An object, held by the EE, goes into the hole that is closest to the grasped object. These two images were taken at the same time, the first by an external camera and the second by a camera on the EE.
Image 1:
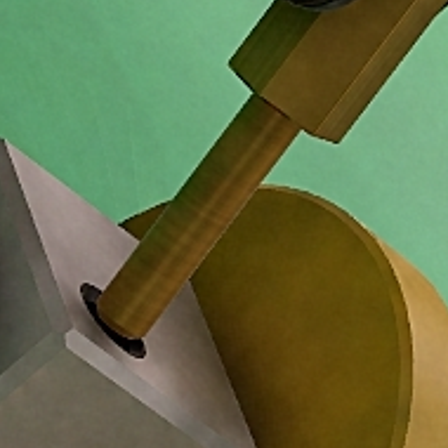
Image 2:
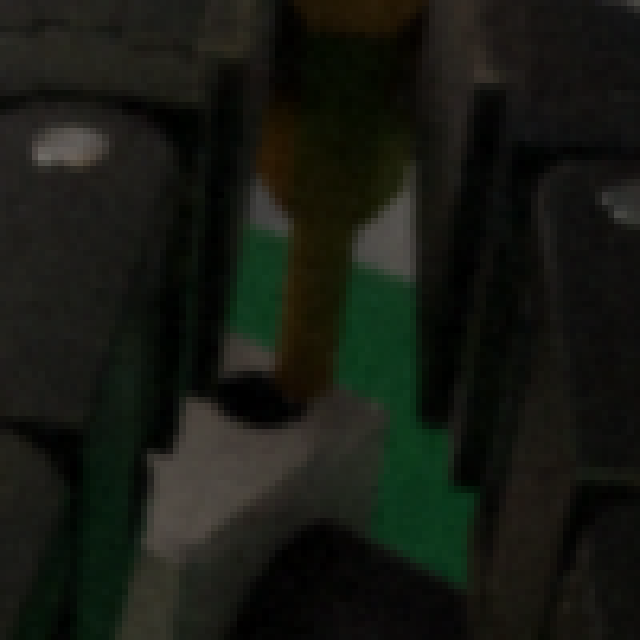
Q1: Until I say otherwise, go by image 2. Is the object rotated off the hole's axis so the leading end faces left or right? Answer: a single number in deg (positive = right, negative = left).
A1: 1
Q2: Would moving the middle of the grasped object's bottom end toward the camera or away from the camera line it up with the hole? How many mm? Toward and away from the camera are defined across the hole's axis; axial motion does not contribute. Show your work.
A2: Image 2: leading end at (302, 385), hole at (260, 399)
Image 1: leading end at (114, 326), hole at (113, 321)
Let g be the gap along the axis, d the offset away from image 2's camera, and s the offset to the right in image 2
s ≈ 3.3 mm
In image 2 it looks 1.7 mm out along the axis: 0.82 g + 0.57 d - 0.01 s = 1.7
In image 1 it looks 0.4 mm across the axis (down is positive): 0.94 d - 0.34 s = 0.4
Solving: g = 1.0 mm, d = 1.6 mm
So: Toward, 1.6 mm
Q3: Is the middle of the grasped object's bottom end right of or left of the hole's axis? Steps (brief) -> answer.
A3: Leading end at (302, 385), hole at (260, 399)
Gap along the axis ≈ 0.9 mm
Pushed straight in, it lands at (301, 394)
Its miss has a component of 39.8 px right
Scale that way ≈ 12.21 px/mm
Offset = 39.8 / 12.21 = 3.3 mm
So: Right
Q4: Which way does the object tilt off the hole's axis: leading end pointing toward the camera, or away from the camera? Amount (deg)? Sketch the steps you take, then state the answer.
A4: Leading end at (302, 385)
30 mm back along its center line: (339, 109)
If it were straight, that would be at (351, 57)
The difference has a component of 42.3 px toward the camera
At about 5.99 px/mm, that's 42.3 / 5.99 = 7.1 mm
Its rear end leans asin(7.1 / 30) = 14° that way, so its leading end points away from the camera
So: Away, 14 degrees
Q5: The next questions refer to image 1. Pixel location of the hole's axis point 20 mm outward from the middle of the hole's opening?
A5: (291, 170)
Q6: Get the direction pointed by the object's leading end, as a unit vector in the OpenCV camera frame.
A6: [-0.59, 0.78, 0.21]
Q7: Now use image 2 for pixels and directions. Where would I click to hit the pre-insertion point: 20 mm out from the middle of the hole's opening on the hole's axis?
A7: (289, 187)
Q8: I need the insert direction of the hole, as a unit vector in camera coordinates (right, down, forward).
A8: [-0.10, 0.88, 0.47]
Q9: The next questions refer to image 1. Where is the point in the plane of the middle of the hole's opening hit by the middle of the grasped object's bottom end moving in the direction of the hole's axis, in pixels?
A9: (106, 333)
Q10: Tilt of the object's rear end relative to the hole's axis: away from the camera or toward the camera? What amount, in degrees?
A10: Away, 5 degrees
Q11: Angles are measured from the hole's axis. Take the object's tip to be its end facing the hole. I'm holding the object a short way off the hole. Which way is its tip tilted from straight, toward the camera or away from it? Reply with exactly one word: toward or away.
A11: toward
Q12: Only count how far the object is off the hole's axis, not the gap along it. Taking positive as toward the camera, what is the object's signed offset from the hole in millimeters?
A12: +3.6 mm
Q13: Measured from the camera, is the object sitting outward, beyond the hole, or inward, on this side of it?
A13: Inward
